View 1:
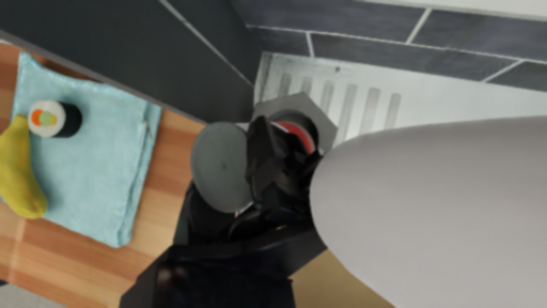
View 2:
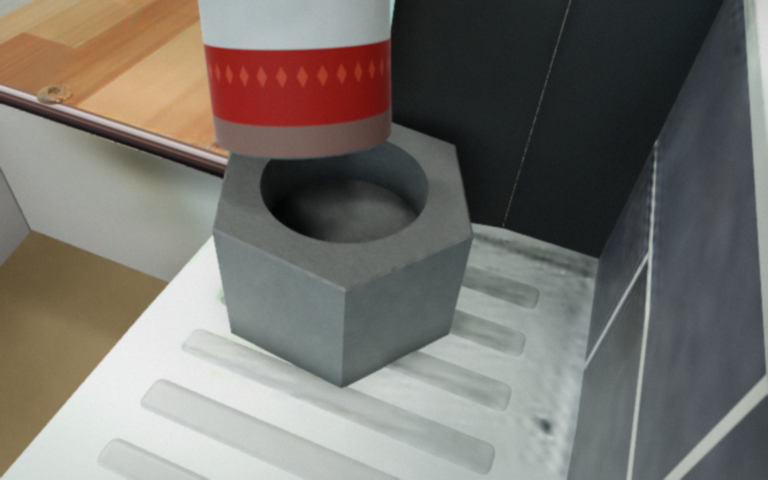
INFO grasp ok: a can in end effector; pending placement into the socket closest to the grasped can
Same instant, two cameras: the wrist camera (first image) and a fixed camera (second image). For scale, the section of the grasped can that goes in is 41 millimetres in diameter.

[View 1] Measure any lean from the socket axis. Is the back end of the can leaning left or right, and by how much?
Left, 21°
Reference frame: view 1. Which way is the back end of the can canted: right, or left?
It's canted left.
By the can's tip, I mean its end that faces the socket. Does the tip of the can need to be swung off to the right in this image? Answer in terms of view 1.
No.
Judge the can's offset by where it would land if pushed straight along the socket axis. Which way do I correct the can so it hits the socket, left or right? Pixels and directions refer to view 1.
left
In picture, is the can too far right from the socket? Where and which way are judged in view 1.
Yes
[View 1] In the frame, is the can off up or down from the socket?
down
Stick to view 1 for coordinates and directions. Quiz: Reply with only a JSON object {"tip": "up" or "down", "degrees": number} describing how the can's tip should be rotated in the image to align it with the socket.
{"tip": "down", "degrees": 8}
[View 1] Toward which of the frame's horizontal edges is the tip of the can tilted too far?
Toward the top edge
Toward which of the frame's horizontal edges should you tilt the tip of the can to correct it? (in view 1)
Toward the bottom edge
